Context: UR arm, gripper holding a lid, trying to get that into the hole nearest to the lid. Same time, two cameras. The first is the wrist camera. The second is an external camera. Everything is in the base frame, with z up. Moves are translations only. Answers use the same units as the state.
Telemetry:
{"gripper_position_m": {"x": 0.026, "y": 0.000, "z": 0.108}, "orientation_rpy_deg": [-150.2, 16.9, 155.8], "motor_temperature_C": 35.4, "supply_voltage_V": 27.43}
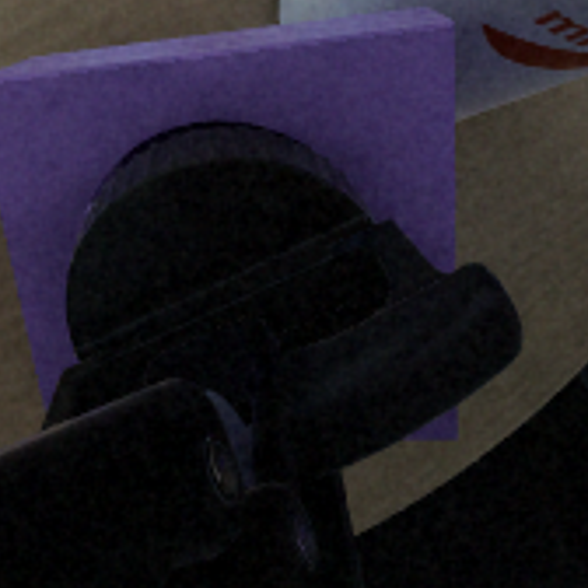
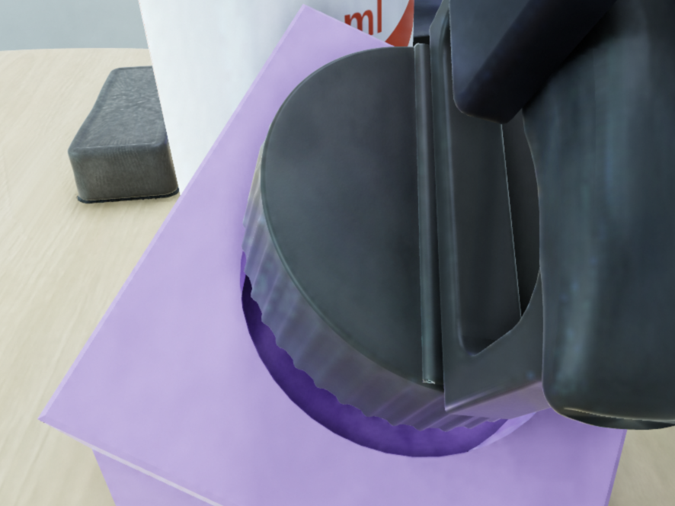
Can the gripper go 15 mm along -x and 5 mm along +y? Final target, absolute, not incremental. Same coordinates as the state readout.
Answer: {"x": 0.011, "y": 0.005, "z": 0.108}

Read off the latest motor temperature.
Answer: 35.4 C
